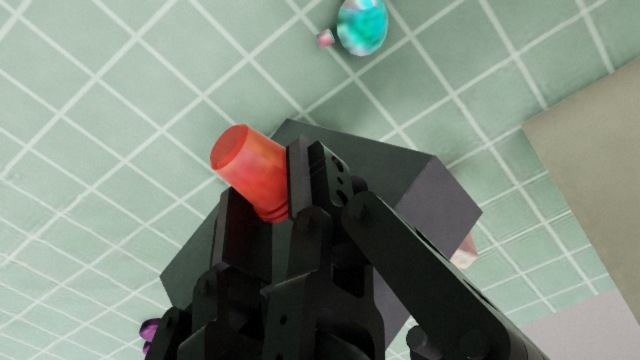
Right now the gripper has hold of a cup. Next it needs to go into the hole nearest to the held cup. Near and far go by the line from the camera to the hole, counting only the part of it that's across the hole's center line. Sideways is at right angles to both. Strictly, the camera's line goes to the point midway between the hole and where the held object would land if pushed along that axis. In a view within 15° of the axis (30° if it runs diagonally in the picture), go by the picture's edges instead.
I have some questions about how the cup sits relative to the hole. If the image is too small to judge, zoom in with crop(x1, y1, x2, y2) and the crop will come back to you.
crop(220, 90, 440, 310)
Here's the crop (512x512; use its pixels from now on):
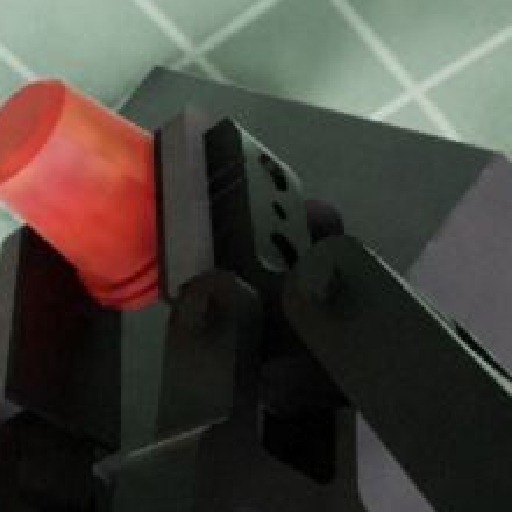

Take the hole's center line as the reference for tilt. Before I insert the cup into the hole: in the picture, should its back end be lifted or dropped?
Lifted

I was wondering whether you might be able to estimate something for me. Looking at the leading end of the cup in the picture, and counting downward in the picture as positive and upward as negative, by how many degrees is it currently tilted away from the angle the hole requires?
-4°

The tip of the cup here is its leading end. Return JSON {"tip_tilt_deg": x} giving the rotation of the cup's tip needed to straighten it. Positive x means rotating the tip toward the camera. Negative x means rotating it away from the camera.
{"tip_tilt_deg": 4}

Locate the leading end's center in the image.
(155, 230)

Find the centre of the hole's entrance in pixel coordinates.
(274, 268)

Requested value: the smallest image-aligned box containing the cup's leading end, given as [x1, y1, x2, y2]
[92, 154, 223, 310]

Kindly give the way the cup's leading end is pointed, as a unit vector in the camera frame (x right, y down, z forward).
[0.64, 0.51, 0.57]

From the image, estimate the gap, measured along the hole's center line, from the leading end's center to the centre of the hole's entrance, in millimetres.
24.8

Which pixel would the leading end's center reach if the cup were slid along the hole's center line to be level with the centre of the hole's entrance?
(249, 309)

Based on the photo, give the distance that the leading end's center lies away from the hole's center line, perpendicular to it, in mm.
8.9
